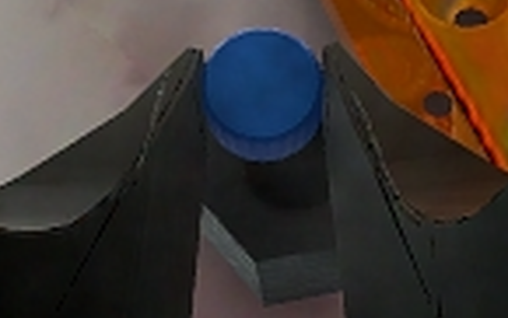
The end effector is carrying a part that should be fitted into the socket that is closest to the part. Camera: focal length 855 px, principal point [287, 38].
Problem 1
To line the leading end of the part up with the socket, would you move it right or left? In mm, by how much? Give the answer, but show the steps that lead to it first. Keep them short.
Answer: Lower end at [264, 102], socket at [294, 159]
Gap along the axis ≈ 25.2 mm
Pushed straight in, it lands at [272, 162]
Its miss has a component of 22.4 px left
Scale that way ≈ 4.89 px/mm
Offset = 22.4 / 4.89 = 4.6 mm
Final answer: 4.6 mm right
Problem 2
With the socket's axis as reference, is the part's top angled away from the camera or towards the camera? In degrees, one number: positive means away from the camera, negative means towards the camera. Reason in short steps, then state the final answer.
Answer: If it were straight, the part would be seen about 29° from end-on
It's seen about 16° from end-on
Its top leans 29 - 16 = 13° towards the camera, so its lower end points away from the camera
Final answer: -13
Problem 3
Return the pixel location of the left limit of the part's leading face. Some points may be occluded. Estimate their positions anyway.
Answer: [205, 109]
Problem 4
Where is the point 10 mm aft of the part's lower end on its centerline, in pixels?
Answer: [262, 86]
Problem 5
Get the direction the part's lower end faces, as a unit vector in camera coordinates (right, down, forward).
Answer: [0.01, 0.34, 0.94]
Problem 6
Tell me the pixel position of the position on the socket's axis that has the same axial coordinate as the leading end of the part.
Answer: [289, 100]
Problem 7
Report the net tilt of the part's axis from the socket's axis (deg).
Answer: 13
